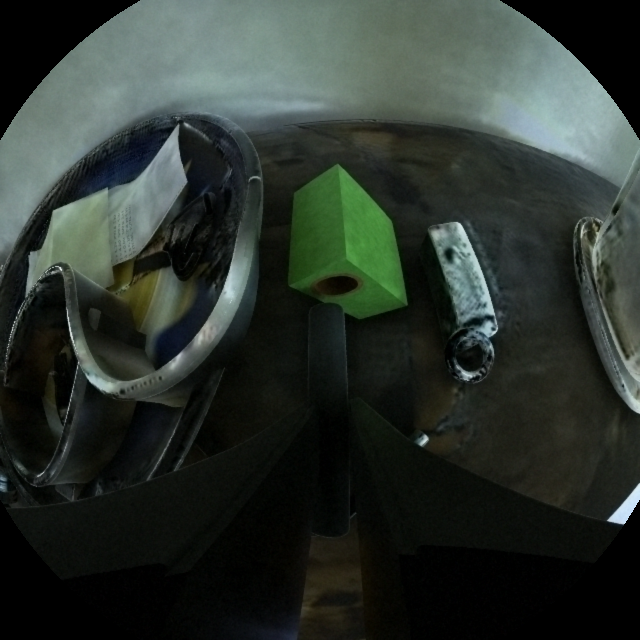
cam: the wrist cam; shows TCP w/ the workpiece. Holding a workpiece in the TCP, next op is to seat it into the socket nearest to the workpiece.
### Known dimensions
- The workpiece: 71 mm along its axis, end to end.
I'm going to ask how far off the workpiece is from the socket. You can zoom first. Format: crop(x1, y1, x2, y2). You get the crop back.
crop(190, 210, 450, 470)
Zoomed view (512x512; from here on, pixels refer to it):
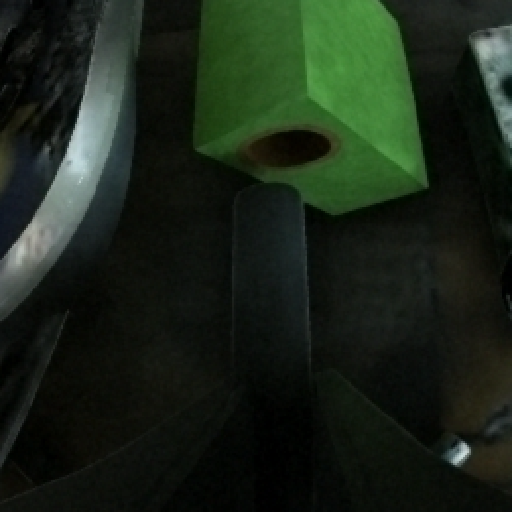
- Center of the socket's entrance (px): (288, 150)
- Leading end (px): (268, 191)
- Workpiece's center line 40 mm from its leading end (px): (272, 447)
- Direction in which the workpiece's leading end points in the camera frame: [-0.01, -0.94, 0.35]
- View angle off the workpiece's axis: 67°
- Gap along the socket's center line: 6 mm
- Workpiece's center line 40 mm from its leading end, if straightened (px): (272, 447)
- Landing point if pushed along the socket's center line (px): (267, 159)
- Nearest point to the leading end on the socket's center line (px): (290, 182)
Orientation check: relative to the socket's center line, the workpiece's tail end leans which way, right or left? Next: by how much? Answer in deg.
0°
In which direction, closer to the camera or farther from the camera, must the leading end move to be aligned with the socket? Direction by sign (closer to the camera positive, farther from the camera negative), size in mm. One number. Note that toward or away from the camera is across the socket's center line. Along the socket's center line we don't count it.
+3
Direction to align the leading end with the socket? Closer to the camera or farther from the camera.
Closer
